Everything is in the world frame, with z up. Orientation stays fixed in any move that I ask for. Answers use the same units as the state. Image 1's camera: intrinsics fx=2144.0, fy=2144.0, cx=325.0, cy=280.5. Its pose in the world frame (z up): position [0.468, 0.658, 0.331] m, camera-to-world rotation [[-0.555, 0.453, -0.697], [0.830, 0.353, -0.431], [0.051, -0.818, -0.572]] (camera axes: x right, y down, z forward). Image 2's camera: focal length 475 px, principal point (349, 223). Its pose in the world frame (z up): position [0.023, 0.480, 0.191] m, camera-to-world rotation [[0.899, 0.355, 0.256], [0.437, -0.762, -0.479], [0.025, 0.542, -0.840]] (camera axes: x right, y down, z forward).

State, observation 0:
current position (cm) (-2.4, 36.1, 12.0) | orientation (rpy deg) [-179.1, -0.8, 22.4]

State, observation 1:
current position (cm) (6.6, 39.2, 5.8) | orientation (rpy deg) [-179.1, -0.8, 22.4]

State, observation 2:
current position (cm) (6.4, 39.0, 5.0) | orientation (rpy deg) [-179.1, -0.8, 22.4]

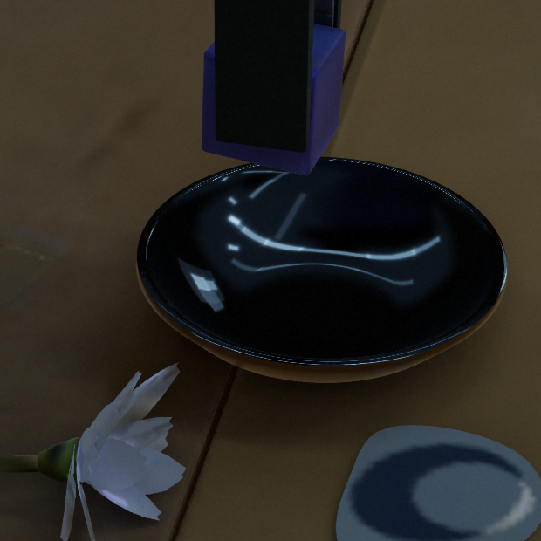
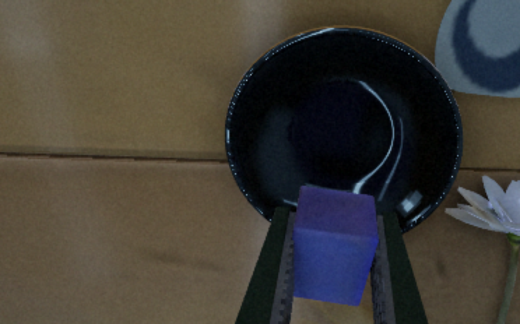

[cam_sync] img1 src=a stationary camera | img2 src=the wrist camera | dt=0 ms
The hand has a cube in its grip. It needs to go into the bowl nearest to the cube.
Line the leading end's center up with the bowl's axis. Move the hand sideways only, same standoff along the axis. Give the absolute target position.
(6.3, 40.7, 5.0)
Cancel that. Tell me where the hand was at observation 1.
(6.6, 39.2, 5.8)
